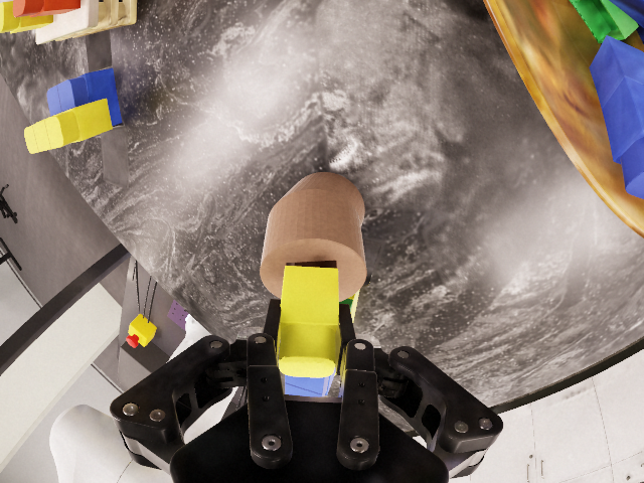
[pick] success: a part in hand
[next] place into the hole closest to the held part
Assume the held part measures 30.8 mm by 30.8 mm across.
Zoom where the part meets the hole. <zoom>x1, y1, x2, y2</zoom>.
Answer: <zoom>150, 190, 390, 430</zoom>
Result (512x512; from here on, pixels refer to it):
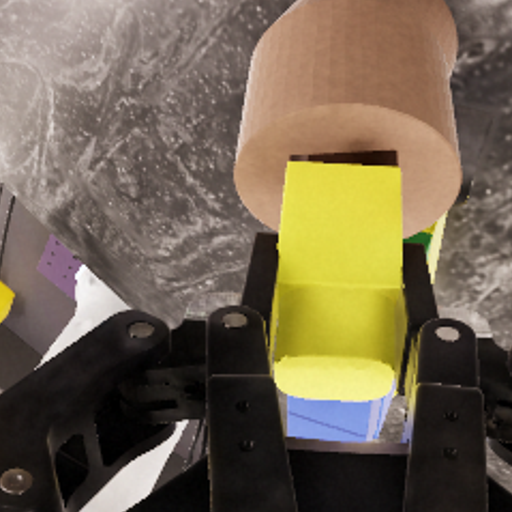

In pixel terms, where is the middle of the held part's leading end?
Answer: (342, 197)

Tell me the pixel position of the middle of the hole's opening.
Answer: (347, 186)

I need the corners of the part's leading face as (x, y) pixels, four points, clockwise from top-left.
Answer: (287, 160), (401, 166), (390, 230), (289, 225)

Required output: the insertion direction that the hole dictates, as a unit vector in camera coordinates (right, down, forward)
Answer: [-0.01, -0.71, 0.70]

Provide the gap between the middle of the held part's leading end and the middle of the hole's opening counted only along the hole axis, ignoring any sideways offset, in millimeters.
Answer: 12

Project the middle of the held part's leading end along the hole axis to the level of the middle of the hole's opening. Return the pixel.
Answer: (342, 164)

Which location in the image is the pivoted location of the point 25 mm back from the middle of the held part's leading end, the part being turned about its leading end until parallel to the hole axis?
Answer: (341, 272)

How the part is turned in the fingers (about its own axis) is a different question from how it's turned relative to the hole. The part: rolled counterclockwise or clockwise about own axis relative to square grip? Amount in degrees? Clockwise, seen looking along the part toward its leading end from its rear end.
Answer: 2° counterclockwise

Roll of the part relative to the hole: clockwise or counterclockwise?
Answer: Clockwise

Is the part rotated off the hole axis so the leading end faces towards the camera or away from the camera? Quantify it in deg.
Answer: 1° towards

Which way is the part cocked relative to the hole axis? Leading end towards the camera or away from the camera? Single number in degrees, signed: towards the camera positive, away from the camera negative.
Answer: 1

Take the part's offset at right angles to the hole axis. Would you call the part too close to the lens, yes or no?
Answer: Yes

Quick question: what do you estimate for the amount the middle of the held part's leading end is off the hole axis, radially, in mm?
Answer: 10
